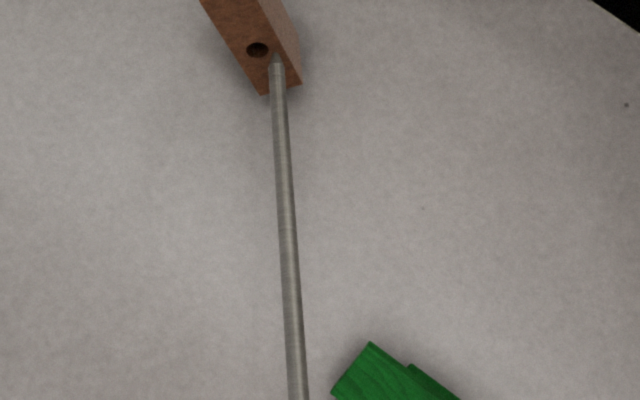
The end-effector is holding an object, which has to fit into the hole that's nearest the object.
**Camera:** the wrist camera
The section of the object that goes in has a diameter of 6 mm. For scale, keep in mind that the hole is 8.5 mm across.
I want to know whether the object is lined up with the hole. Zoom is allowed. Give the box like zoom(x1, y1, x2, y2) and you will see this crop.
zoom(220, 20, 330, 130)
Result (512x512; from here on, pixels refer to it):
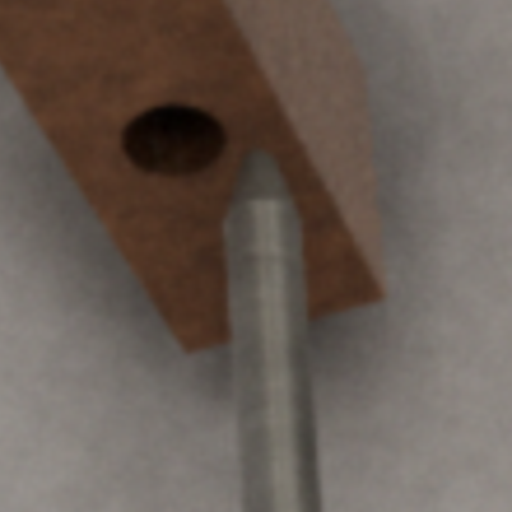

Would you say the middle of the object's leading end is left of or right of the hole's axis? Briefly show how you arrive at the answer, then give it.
Leading end at (258, 158), hole at (174, 140)
Gap along the axis ≈ 4.0 mm
Pushed straight in, it lands at (255, 120)
Its miss has a component of 82.4 px right
Scale that way ≈ 12.32 px/mm
Offset = 82.4 / 12.32 = 6.7 mm
Final answer: right

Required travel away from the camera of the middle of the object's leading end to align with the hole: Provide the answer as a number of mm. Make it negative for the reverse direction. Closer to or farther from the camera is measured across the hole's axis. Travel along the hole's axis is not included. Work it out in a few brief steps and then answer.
Leading end at (258, 158), hole at (174, 140)
Gap along the axis ≈ 4.0 mm
Pushed straight in, it lands at (255, 120)
Its miss has a component of 15.4 px towards the camera
Scale that way ≈ 8.43 px/mm
Offset = 15.4 / 8.43 = 1.8 mm
Final answer: 1.8
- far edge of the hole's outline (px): (176, 175)
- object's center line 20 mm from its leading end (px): (271, 352)
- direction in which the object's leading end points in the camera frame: [-0.08, -0.85, 0.52]
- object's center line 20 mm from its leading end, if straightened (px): (272, 354)
